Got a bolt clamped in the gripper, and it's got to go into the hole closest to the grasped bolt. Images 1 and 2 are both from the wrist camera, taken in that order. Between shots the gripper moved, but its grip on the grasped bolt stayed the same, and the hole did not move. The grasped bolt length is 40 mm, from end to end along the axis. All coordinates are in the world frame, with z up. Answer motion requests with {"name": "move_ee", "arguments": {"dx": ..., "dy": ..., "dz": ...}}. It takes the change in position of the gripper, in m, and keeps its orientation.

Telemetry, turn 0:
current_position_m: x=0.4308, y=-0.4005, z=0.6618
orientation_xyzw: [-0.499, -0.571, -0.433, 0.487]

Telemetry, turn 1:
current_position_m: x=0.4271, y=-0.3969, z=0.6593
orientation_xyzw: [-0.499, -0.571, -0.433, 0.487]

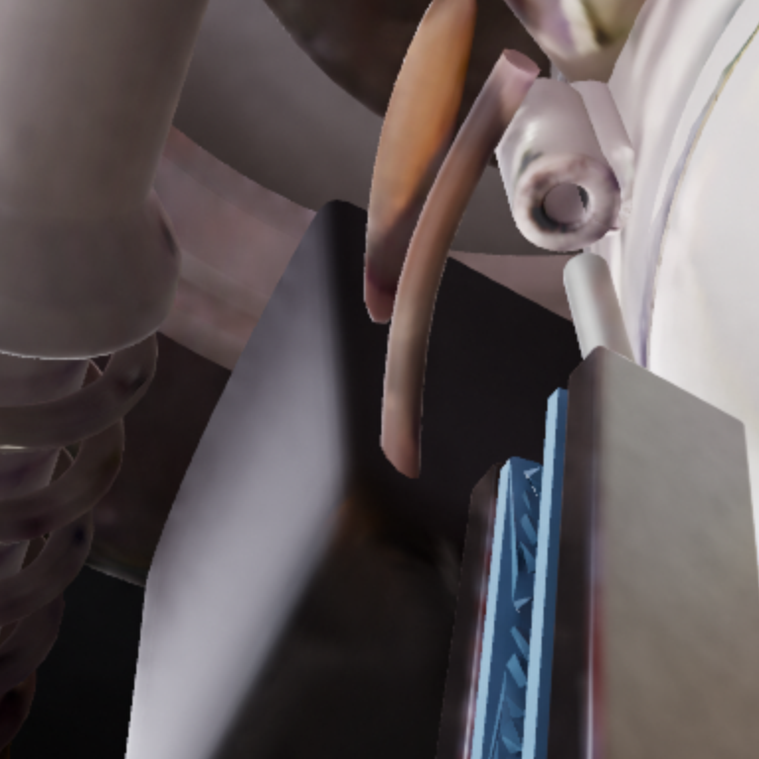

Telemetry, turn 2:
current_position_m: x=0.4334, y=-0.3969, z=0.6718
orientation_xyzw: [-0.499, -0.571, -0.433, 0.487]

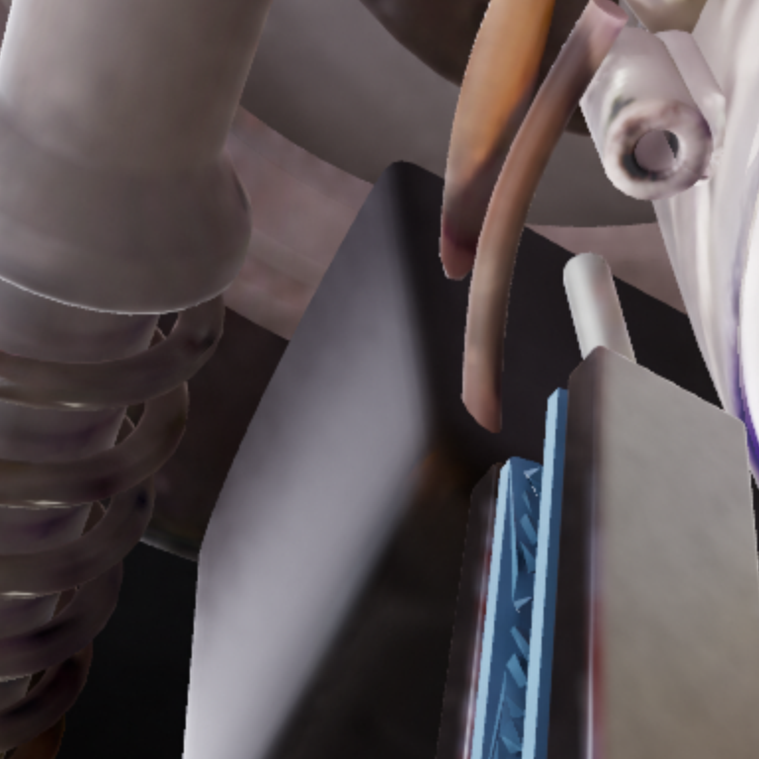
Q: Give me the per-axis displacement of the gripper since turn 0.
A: x=0.0026, y=0.0036, z=0.0100
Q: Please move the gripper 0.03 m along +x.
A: {"name": "move_ee", "arguments": {"dx": 0.0300, "dy": 0.0000, "dz": 0.0000}}
